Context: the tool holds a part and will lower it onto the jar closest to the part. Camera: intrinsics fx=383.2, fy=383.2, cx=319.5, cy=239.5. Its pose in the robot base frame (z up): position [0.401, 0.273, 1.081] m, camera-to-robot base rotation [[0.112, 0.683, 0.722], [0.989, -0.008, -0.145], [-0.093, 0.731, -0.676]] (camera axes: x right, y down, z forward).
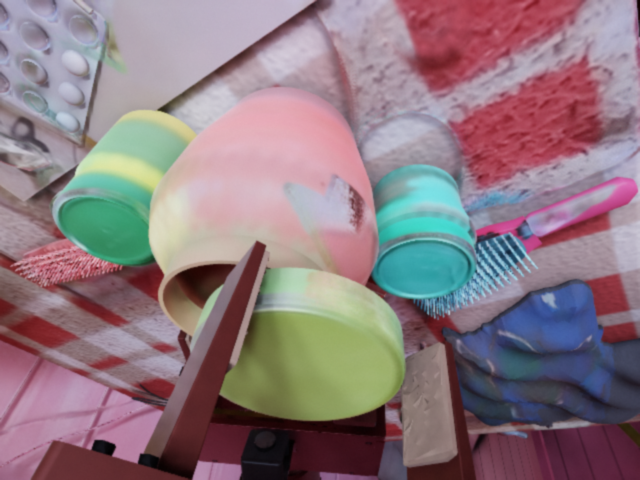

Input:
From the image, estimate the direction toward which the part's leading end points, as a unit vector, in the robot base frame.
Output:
[0.11, -0.03, -0.99]

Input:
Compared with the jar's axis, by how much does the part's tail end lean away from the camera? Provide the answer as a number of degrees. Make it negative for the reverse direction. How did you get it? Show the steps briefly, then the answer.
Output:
If it were straight, the part would be seen about 62° from end-on
It's seen about 56° from end-on
Its tail end leans 62 - 56 = 6° nearer to the camera, so its leading end points further from the camera
Answer: -6

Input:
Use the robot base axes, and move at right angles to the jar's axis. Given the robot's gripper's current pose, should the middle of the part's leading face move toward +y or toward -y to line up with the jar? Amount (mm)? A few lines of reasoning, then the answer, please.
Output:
Move to the right ≈ -25.1 mm, along [0.30, 0.95, 0.00]
Move further from the camera ≈ 7.5 mm, along [0.95, -0.30, 0.00]
y: -25.1 × 0.95 + 7.5 × -0.3 = -26.1 mm
Answer: 26.1 mm -y

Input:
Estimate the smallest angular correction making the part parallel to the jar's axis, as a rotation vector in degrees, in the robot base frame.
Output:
[2, 6, 0]

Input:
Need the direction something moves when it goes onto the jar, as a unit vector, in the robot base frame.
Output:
[0.00, 0.00, -1.00]

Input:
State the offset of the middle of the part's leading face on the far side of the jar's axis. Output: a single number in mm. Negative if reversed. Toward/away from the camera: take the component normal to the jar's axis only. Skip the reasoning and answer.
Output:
-7.5

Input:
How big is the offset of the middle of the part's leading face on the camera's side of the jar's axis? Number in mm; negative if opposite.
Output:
7.5
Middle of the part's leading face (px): (301, 338)
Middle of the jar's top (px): (246, 316)
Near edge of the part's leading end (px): (320, 270)
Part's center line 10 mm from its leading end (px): (298, 359)
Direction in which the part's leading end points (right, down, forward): [0.08, -0.65, 0.76]
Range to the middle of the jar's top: 17.8 cm
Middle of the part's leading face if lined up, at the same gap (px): (241, 336)
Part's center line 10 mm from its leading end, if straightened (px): (297, 361)
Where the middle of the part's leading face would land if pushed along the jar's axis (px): (303, 318)
